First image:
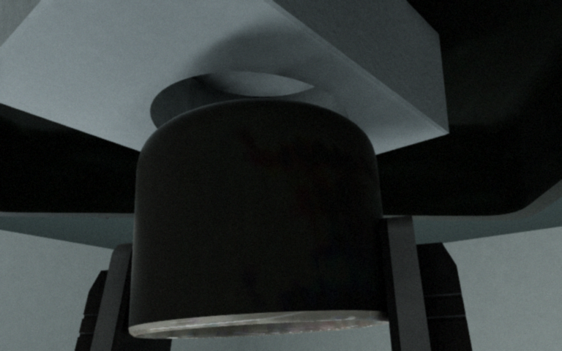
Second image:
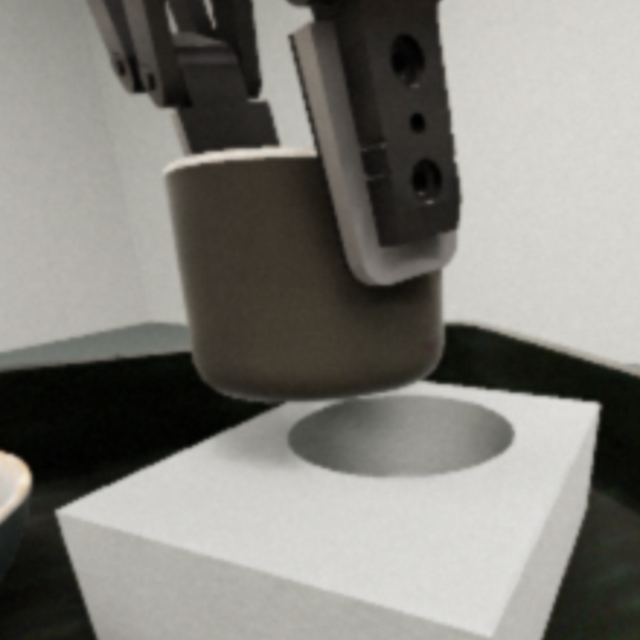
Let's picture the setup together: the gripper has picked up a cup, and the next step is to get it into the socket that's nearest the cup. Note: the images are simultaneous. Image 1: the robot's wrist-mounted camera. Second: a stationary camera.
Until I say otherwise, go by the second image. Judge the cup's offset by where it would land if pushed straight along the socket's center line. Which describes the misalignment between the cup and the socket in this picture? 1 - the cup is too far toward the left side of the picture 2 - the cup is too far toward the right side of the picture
1
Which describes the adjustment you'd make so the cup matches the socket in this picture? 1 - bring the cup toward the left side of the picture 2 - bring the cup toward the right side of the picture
2
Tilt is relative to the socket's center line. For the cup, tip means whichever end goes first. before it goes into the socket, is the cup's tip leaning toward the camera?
yes
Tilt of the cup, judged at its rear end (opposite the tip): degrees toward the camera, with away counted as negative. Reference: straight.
-4°
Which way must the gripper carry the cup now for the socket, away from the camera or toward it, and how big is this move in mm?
Away from the camera, 1.7 mm.
